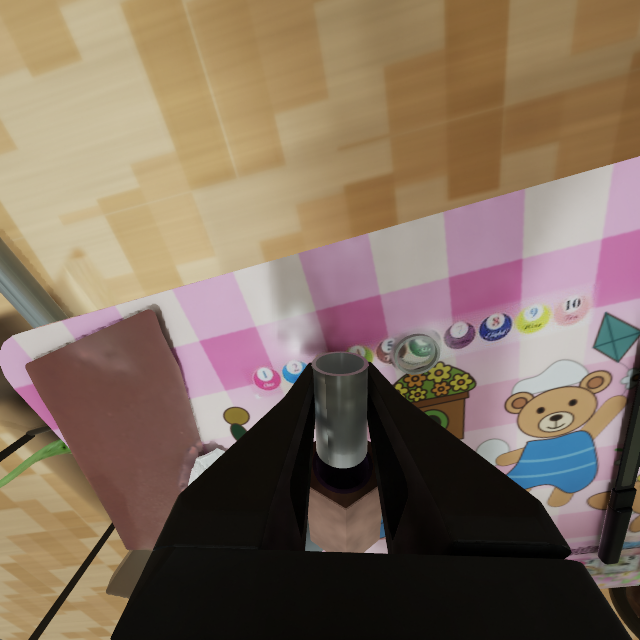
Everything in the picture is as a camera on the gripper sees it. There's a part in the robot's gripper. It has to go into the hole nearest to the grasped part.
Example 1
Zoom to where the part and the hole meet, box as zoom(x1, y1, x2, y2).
zoom(230, 340, 410, 520)
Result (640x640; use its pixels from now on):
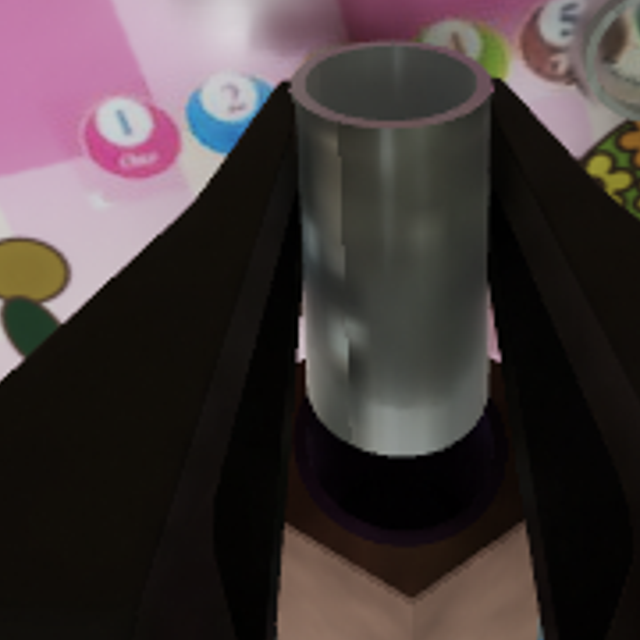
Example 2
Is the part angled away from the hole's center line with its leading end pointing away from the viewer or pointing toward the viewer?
Toward
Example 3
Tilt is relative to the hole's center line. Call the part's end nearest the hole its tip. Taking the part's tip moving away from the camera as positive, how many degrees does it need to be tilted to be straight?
7°
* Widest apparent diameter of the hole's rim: 188 px
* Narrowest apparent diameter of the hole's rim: 173 px
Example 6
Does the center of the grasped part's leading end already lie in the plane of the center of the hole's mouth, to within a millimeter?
No
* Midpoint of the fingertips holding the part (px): [390, 111]
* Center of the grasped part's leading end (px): [396, 378]
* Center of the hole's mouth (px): [398, 433]
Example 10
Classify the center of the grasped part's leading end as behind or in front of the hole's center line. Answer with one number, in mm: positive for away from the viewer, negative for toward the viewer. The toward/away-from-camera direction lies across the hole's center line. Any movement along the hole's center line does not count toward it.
3.5
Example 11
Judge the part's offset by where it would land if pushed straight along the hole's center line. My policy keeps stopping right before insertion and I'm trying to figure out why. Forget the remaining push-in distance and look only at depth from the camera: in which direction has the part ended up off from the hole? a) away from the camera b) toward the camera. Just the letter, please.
a
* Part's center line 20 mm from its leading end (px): [394, 258]
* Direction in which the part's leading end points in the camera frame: [0.04, 0.97, 0.26]
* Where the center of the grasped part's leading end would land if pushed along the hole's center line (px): [397, 411]
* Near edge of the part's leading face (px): [398, 456]
